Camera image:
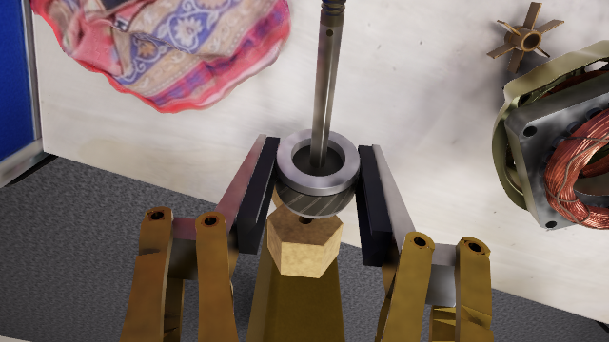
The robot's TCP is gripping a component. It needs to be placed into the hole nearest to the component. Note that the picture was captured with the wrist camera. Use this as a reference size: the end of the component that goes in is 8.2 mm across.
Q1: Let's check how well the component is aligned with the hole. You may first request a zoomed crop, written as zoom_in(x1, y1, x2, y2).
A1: zoom_in(260, 140, 360, 240)
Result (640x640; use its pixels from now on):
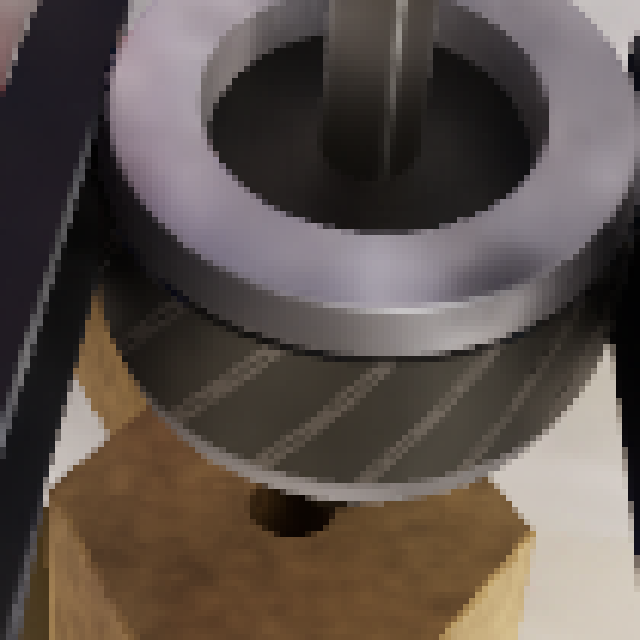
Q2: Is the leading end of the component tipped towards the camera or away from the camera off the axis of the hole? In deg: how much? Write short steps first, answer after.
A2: Leading end at [335, 479]
50 mm back along its center line: [370, 138]
If it were straight, that would be at [376, 46]
The difference has a component of 75.6 px towards the camera
At about 6.01 px/mm, that's 75.6 / 6.01 = 12.6 mm
Its tail end leans asin(12.6 / 50) = 15° that way, so its leading end points away from the camera
=> away, 15°
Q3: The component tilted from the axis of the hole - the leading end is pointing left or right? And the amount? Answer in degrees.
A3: 0°
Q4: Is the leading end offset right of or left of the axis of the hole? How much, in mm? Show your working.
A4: Leading end at [335, 479], hole at [290, 506]
Gap along the axis ≈ 3.8 mm
Pushed straight in, it lands at [332, 506]
Its miss has a component of 41.7 px right
Scale that way ≈ 9.9 px/mm
Offset = 41.7 / 9.9 = 4.2 mm
=> right, 4.2 mm
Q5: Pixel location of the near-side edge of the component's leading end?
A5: [332, 513]
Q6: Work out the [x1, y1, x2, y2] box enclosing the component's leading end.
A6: [294, 445, 376, 513]
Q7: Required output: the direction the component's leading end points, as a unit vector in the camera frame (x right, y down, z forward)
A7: [-0.04, 0.66, 0.75]
